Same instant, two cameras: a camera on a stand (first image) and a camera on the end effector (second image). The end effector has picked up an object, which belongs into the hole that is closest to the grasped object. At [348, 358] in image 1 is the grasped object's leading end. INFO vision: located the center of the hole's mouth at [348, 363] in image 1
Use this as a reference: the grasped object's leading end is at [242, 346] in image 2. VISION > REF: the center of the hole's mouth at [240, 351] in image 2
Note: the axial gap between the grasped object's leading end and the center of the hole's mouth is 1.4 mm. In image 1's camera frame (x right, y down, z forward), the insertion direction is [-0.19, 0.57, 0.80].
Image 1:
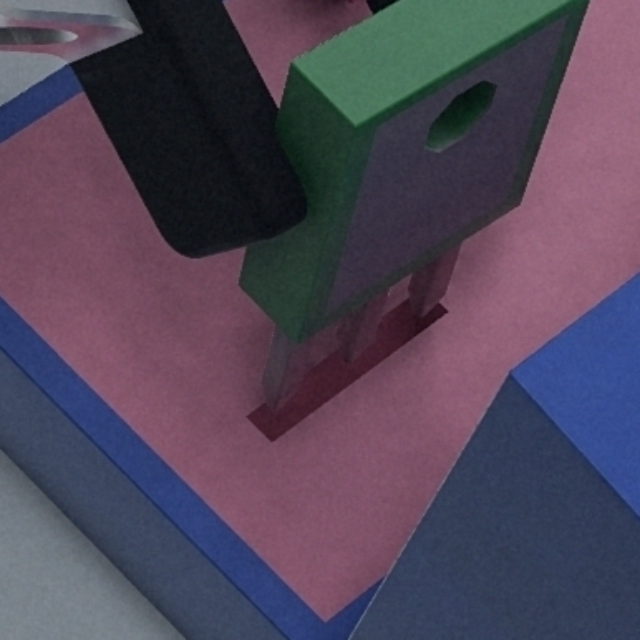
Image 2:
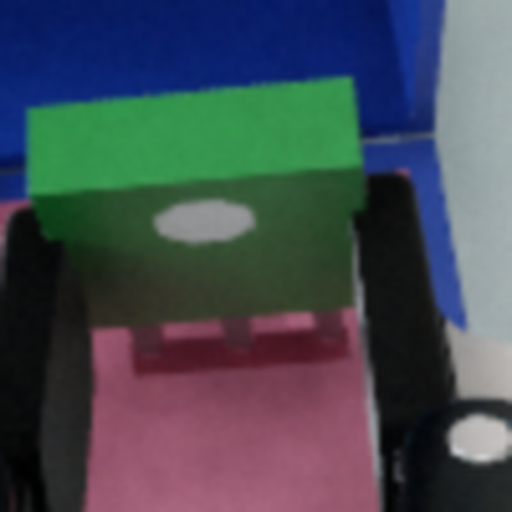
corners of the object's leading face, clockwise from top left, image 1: [262, 403], [419, 302], [431, 314], [274, 416]
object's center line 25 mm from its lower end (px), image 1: [390, 213]
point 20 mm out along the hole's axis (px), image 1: [368, 256]
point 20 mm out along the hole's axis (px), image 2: [239, 285]
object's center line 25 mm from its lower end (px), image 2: [221, 260]
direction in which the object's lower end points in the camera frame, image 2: [0.15, 0.56, 0.82]
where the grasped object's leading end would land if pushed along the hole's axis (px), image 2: [242, 350]
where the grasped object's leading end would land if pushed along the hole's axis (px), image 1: [347, 365]

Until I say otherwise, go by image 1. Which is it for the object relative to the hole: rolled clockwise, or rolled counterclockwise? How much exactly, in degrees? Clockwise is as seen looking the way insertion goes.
clockwise, 1.5°

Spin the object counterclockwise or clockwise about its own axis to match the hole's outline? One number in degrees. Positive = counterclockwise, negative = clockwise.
1.5

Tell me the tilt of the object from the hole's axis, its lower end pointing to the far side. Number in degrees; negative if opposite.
-3.2

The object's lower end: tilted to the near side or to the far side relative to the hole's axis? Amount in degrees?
near side, 3.2°

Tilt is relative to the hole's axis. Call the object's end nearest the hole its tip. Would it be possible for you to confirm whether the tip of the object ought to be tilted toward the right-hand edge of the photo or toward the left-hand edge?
It ought to be tilted toward the right-hand edge.

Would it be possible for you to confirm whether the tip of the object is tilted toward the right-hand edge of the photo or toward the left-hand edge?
It is tilted toward the left-hand edge.

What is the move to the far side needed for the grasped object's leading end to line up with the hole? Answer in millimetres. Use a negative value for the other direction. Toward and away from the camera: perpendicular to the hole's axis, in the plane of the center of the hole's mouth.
0

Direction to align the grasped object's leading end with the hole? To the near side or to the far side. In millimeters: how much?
0 mm
